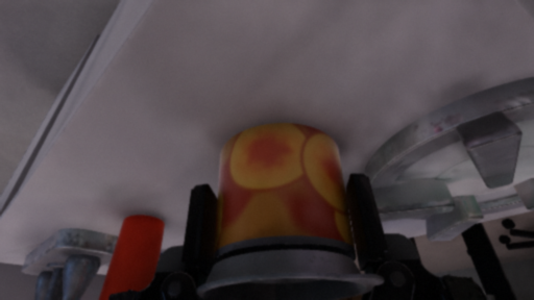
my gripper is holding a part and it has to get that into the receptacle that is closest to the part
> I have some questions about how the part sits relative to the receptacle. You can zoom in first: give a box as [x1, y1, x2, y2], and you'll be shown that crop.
[170, 20, 450, 300]
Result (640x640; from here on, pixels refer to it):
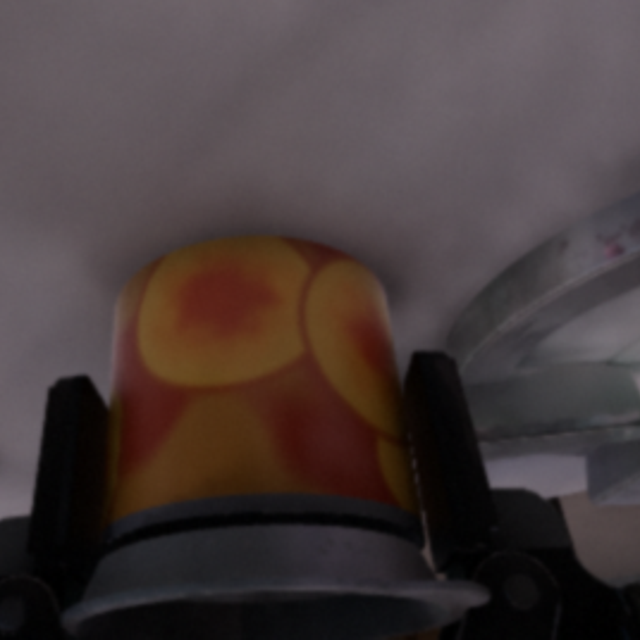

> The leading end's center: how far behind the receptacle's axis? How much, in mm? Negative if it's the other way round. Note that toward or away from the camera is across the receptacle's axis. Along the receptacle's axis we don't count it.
-12.0

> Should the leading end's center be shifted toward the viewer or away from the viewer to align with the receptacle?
away

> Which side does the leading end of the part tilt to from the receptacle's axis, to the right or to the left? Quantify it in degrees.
left, 1°

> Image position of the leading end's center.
[258, 568]

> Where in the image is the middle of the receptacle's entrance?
[261, 555]

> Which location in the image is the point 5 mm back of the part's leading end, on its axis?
[260, 599]

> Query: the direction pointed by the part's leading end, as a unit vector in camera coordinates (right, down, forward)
[-0.03, -0.82, 0.57]

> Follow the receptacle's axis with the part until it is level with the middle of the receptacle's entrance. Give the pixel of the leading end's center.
[257, 540]
